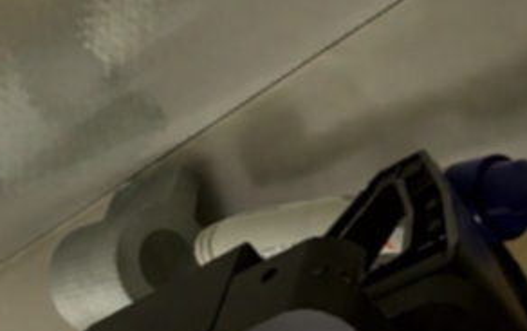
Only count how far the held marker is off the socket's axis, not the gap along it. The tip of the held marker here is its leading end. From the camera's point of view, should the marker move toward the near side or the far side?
Toward the near side.

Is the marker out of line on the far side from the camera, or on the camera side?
On the far side from the camera, 4.9 mm.

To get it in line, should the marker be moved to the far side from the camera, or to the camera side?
To the camera side, 4.9 mm.

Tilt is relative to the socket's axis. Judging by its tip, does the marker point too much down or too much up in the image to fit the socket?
up

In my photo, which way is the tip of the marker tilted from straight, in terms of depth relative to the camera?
Away from the camera
